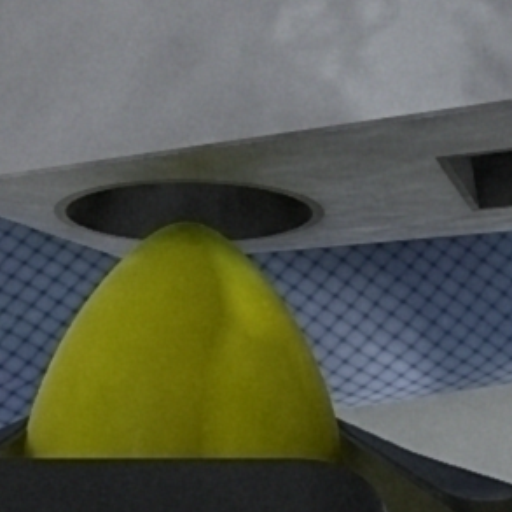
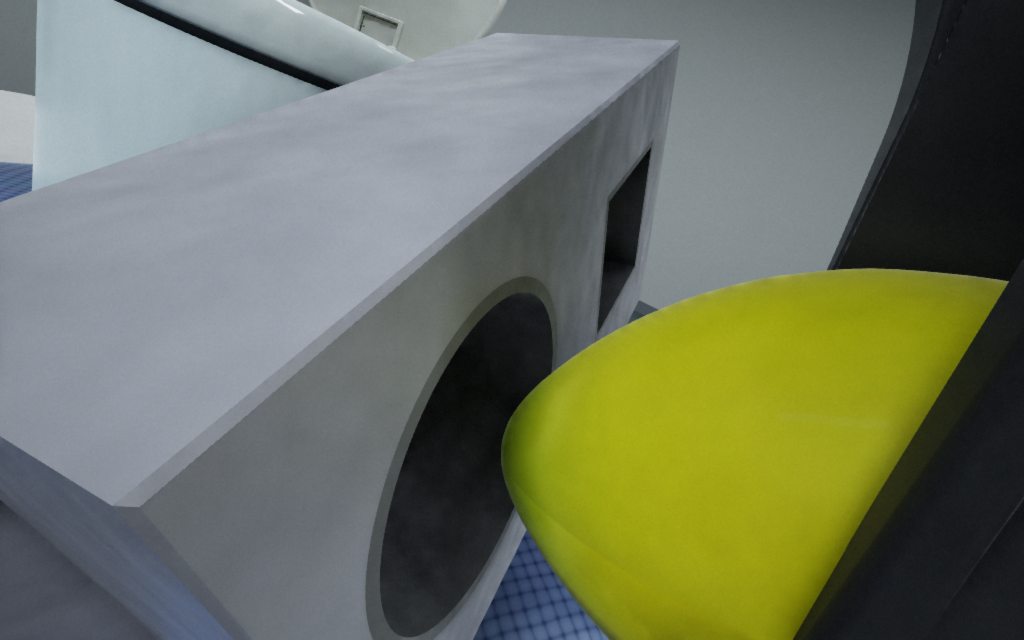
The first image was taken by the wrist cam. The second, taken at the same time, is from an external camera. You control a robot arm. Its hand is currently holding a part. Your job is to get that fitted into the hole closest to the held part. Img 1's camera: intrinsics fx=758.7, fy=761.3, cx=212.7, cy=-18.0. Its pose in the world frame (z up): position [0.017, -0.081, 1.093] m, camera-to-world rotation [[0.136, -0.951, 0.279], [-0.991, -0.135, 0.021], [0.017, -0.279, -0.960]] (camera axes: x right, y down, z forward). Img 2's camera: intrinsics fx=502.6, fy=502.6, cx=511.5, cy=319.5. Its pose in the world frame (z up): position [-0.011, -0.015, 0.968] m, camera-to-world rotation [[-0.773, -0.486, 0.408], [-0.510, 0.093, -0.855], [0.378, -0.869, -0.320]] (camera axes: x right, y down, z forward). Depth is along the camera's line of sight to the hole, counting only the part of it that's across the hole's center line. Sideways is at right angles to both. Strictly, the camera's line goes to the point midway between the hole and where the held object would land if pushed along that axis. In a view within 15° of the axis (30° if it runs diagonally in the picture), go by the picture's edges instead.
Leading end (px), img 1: (187, 226)
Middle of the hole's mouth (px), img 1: (189, 216)
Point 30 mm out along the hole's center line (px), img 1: (186, 373)
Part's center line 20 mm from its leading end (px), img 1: (184, 327)
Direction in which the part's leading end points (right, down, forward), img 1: [0.00, -0.76, 0.64]
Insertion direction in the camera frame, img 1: [0.00, -0.86, 0.50]
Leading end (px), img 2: (507, 442)
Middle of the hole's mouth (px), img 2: (488, 455)
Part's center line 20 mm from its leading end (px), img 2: (640, 467)
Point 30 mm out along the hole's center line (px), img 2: (683, 531)
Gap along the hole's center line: 2.8 mm
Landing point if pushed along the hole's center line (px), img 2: (491, 436)
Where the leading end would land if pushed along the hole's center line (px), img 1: (187, 212)
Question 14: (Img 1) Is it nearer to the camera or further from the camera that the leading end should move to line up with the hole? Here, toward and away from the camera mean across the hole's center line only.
Further
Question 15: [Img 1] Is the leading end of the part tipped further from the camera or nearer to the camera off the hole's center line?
Further
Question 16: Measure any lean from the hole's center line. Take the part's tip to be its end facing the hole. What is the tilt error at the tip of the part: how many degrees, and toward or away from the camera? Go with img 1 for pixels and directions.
10° away from the camera
